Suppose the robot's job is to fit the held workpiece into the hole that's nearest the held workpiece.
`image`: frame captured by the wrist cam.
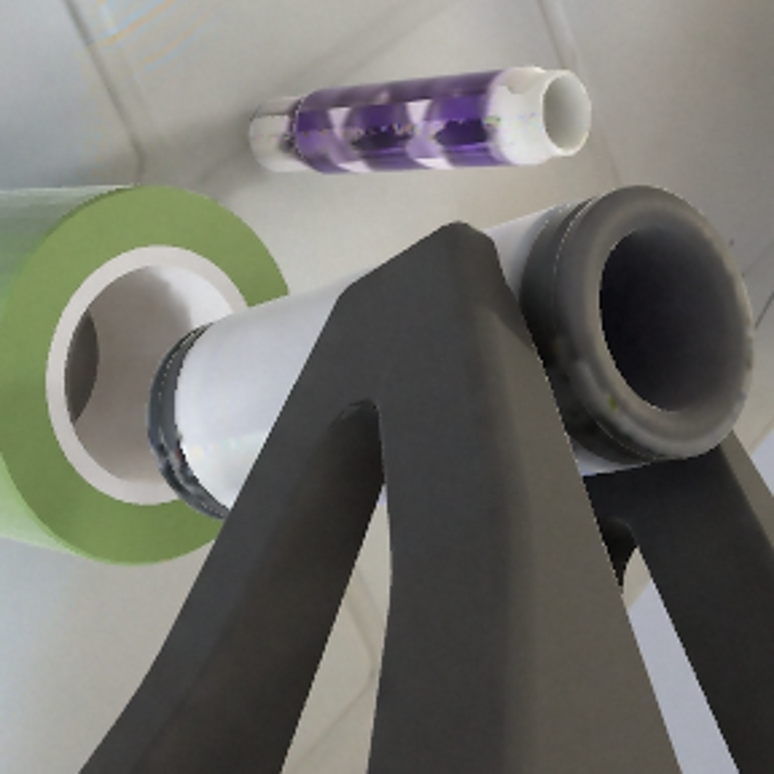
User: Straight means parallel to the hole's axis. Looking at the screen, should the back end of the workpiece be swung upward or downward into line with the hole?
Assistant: downward

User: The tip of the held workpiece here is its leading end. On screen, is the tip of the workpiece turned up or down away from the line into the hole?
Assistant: down

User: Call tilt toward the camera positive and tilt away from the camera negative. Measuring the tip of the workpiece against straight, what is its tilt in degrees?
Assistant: -7°

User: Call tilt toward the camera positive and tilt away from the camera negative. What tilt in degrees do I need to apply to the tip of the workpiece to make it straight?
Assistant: +7°

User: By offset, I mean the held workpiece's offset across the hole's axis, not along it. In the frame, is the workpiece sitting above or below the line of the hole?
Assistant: Below

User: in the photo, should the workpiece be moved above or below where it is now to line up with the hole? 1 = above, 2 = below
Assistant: 1

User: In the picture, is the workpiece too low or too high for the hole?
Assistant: It's too low in the picture.
